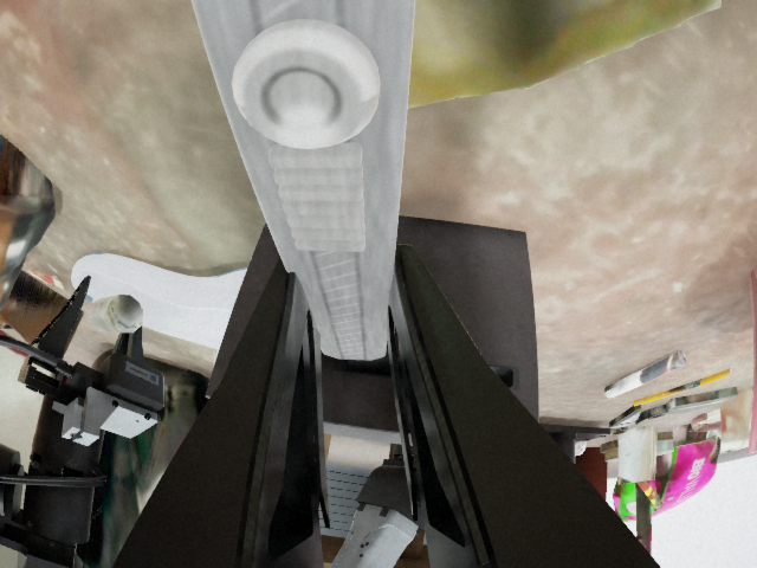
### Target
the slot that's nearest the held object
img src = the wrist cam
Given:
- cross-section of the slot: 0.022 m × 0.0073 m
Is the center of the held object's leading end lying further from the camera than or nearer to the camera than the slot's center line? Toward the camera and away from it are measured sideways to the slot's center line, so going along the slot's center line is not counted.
Further

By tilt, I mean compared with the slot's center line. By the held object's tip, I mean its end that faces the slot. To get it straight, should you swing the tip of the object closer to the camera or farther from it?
closer

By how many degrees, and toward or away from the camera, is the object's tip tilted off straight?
4 degrees, away from the camera.

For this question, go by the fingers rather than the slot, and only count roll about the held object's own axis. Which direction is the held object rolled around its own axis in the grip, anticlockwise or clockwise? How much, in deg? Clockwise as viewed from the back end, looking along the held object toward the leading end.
Clockwise, 8°

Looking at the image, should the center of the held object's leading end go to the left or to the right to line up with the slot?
Right
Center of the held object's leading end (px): [355, 351]
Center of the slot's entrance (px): [372, 363]
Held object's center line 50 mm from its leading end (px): [344, 284]
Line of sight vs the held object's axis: 17°
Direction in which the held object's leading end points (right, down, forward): [-0.01, 0.47, 0.89]
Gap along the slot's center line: 2.5 mm
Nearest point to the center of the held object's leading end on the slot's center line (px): [372, 361]
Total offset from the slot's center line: 6.9 mm
